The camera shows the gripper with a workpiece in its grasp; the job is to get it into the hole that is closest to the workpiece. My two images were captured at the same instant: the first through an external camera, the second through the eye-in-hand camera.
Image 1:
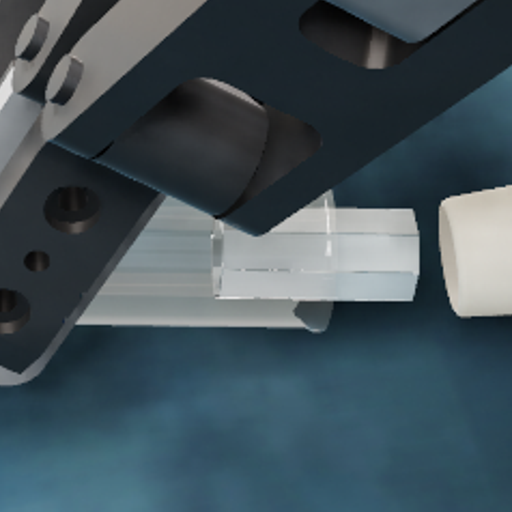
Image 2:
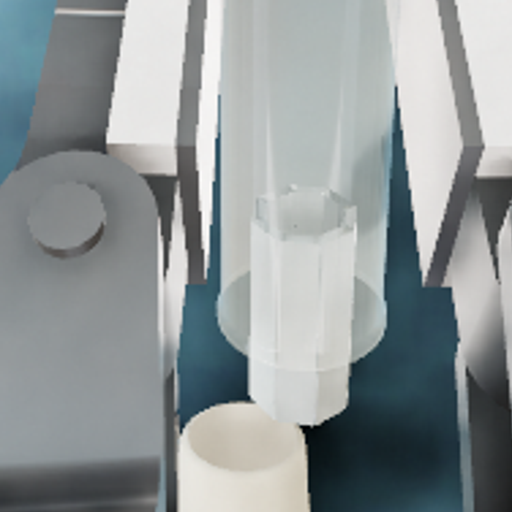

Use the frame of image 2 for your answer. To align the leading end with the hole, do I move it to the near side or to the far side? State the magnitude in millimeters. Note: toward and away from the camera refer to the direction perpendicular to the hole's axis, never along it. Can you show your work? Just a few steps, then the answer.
Image 2: leading end at [299, 387], hole at [242, 435]
Image 1: leading end at [408, 255], hole at [448, 258]
Let g be the gap along the axis, d the offset away from image 2's camera, and s the offset to the right in image 2
s ≈ 6.7 mm
In image 2 it looks 5.4 mm out along the axis: 0.83 g + 0.56 d - 0.02 s = 5.4
In image 1 it looks -1.0 mm across the axis (down is positive): 0.79 d - 0.61 s = -1.0
Solving: g = 4.0 mm, d = 3.9 mm
Answer: near side, 3.9 mm
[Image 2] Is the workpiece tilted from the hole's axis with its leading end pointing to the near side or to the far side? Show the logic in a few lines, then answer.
If it were straight, the workpiece would be seen about 58° from end-on
It's seen about 48° from end-on
Its tail end leans 58 - 48 = 10° to the near side, so its leading end points to the far side
Answer: far side
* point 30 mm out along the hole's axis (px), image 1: [206, 288]
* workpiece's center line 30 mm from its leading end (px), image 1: [173, 251]
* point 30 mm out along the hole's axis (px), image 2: [245, 193]
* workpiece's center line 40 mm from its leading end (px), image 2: [307, 87]
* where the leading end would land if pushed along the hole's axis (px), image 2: [299, 417]
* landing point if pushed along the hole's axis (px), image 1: [439, 251]
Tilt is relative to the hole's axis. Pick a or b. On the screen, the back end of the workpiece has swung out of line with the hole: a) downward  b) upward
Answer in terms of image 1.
b
